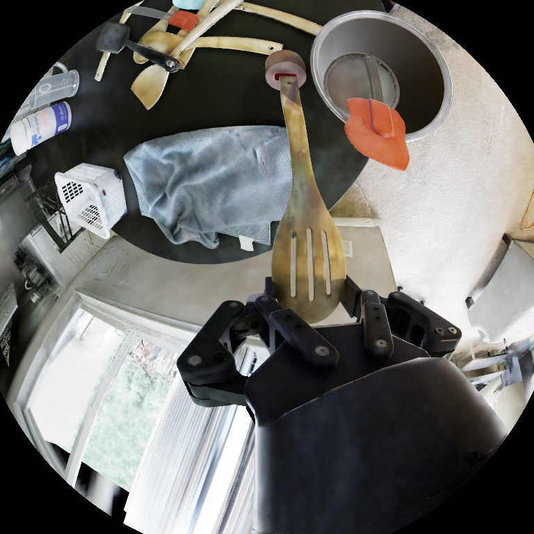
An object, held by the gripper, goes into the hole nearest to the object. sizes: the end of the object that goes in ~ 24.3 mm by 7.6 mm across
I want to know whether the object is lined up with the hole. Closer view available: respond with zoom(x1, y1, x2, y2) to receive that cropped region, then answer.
zoom(250, 30, 350, 130)
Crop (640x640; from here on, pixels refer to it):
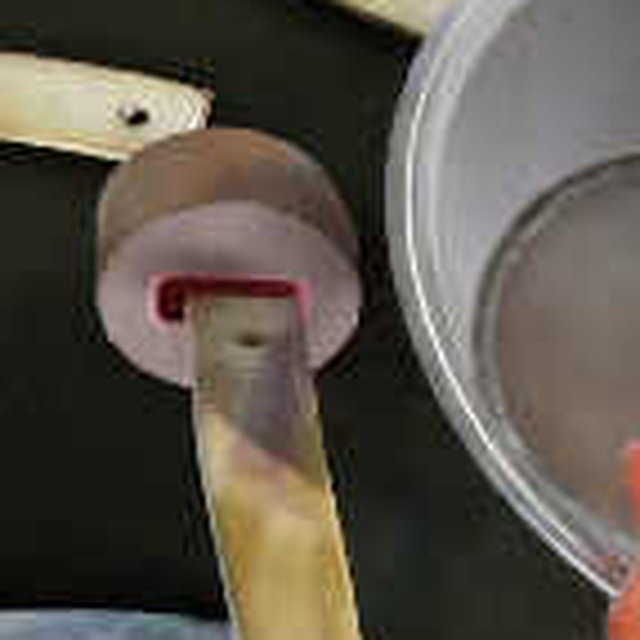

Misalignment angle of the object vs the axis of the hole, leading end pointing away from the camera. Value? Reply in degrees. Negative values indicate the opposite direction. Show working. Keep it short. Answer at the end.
If it were straight, the object would be seen about 33° from end-on
It's seen about 30° from end-on
Its rear end leans 33 - 30 = 3° closer to the camera, so its leading end points farther from the camera
Answer: 3

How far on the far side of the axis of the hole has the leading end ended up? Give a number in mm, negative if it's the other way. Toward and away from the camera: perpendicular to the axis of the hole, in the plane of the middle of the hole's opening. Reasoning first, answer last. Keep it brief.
Leading end at (243, 304), hole at (229, 301)
Gap along the axis ≈ 2.1 mm
Pushed straight in, it lands at (243, 300)
Its miss has a component of 0.7 px closer to the camera
Scale that way ≈ 3.58 px/mm
Offset = 0.7 / 3.58 = 0.2 mm
Answer: -0.2

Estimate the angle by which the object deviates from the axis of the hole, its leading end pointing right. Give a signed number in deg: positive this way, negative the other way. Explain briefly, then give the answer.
Leading end at (243, 304)
50 mm back along its center line: (266, 429)
If it were straight, that would be at (259, 438)
The difference has a component of 7.2 px right
At about 5.57 px/mm, that's 7.2 / 5.57 = 1.3 mm
Its rear end leans asin(1.3 / 50) = 1° that way, so its leading end points left
Answer: -1
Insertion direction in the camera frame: [0.00, -1.00, 0.06]
